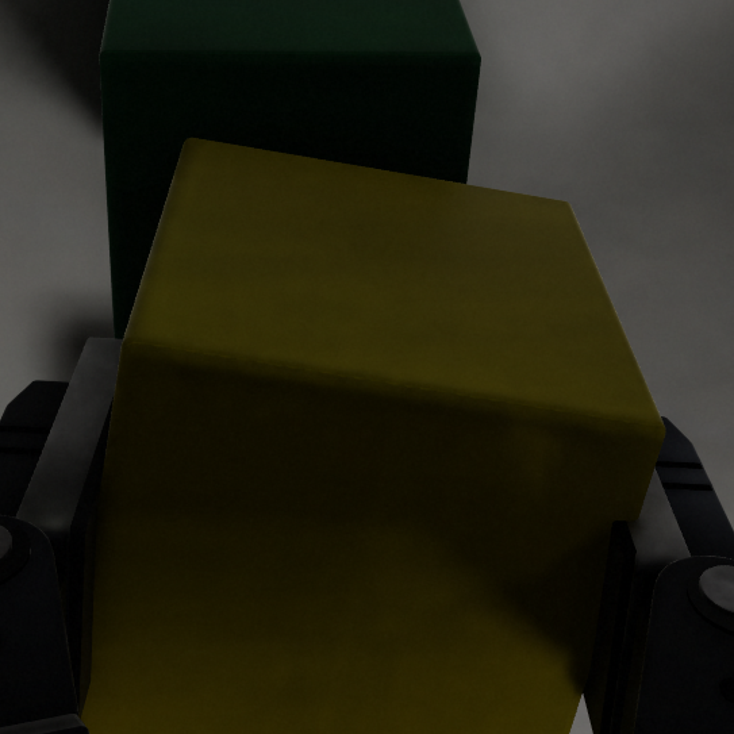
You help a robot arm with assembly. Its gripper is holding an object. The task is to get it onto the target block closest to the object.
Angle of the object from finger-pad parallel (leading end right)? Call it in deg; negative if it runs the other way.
0
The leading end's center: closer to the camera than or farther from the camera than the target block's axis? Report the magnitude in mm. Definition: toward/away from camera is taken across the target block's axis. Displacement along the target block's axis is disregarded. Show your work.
Leading end at (344, 336), target block at (287, 213)
Gap along the axis ≈ 14.6 mm
Pushed straight on, it lands at (336, 268)
Its miss has a component of 59.4 px farther from the camera
Scale that way ≈ 5.79 px/mm
Offset = 59.4 / 5.79 = 10.3 mm
Final answer: 10.3 mm farther
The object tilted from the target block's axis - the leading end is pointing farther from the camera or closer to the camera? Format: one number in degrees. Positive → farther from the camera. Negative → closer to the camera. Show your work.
If it were straight, the object would be seen about 41° from end-on
It's seen about 31° from end-on
Its back end leans 41 - 31 = 10° closer to the camera, so its leading end points farther from the camera
Final answer: 10
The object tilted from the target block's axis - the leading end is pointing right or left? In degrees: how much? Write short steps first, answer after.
Leading end at (344, 336)
30 mm back along its center line: (346, 480)
If it were straight, that would be at (366, 517)
The difference has a component of 16.9 px left
At about 9.12 px/mm, that's 16.9 / 9.12 = 1.9 mm
Its back end leans asin(1.9 / 30) = 4° that way, so its leading end points right
Final answer: 4 deg right
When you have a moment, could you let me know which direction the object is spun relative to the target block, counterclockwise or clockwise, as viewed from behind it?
Clockwise
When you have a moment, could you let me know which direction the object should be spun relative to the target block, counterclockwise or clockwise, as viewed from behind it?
Counterclockwise
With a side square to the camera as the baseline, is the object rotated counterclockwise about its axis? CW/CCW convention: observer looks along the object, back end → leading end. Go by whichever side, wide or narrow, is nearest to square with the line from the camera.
no
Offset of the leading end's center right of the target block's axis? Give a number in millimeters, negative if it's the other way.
5.9
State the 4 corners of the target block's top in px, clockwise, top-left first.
(96, 52), (484, 54), (449, 349), (112, 354)
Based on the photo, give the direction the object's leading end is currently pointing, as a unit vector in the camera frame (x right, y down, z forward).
[0.00, -0.33, 0.94]
